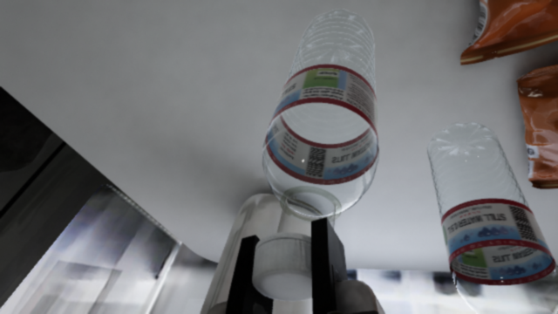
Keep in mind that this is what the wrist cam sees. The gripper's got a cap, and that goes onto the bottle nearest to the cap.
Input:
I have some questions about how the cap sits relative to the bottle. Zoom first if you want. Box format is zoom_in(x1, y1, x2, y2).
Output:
zoom_in(220, 134, 400, 314)
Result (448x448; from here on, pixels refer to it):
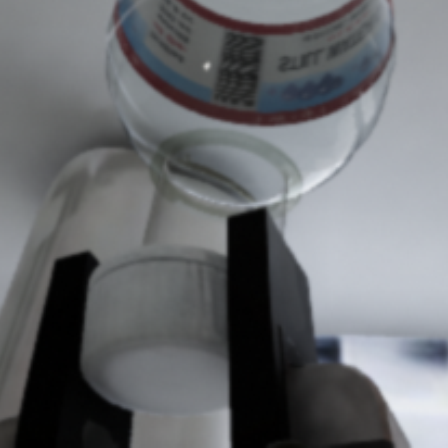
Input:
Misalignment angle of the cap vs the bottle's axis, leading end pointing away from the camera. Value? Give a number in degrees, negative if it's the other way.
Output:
+5.6
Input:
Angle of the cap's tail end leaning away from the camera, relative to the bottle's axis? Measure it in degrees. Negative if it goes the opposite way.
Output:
-5.6
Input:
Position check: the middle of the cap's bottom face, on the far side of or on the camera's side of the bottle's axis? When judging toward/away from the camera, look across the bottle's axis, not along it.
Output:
camera's side
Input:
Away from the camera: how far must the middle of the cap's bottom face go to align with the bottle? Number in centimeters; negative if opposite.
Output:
+0.21
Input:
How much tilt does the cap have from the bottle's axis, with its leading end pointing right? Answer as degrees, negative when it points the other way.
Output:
-8.5
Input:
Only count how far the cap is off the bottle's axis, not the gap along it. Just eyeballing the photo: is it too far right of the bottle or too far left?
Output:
It's too far left.
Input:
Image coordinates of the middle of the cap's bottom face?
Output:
(172, 293)
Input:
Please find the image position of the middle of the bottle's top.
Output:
(223, 183)
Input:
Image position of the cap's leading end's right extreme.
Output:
(257, 300)
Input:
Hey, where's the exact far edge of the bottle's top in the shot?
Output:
(215, 223)
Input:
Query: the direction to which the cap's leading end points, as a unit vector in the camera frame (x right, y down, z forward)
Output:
[0.06, -0.66, 0.75]
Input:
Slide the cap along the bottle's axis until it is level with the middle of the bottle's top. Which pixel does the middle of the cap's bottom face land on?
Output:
(196, 171)
